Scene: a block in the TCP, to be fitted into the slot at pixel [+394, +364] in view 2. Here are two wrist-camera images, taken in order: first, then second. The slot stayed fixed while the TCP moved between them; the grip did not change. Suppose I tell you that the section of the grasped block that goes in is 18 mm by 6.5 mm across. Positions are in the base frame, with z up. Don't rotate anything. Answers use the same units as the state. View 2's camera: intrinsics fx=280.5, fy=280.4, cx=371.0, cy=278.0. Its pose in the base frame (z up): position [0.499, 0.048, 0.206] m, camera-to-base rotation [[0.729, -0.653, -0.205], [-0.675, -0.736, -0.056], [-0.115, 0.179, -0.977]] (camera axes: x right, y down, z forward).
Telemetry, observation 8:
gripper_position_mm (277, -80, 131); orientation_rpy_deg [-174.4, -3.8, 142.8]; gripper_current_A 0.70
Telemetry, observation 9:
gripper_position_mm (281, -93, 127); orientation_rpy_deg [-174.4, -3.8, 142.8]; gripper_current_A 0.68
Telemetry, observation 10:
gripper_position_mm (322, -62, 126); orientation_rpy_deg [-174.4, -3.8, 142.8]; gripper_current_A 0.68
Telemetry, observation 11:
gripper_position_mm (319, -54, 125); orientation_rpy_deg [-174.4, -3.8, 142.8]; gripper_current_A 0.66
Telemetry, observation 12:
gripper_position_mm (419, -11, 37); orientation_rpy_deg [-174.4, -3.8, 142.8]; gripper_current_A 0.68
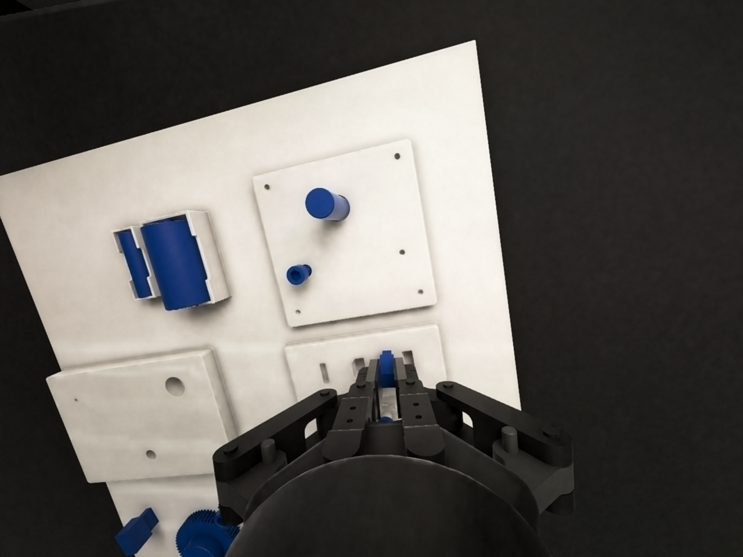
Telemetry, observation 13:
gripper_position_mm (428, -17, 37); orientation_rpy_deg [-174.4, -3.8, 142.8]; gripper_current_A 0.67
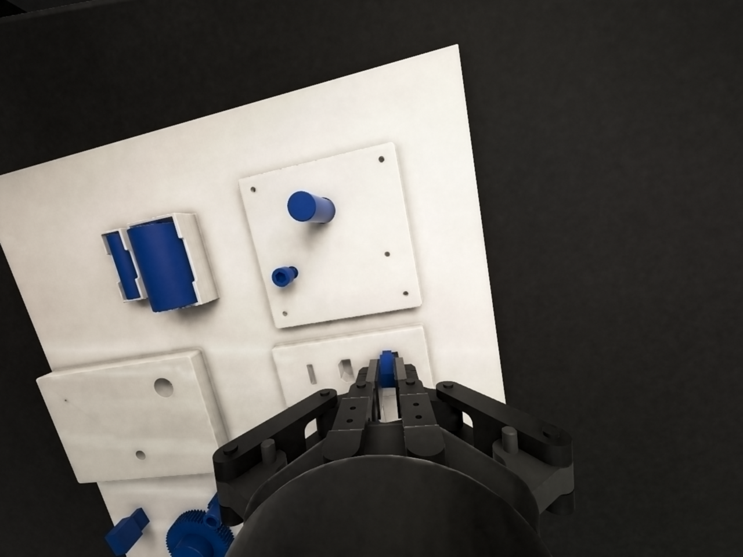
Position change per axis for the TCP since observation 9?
(147, 76, -90)

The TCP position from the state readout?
(428, -17, 37)
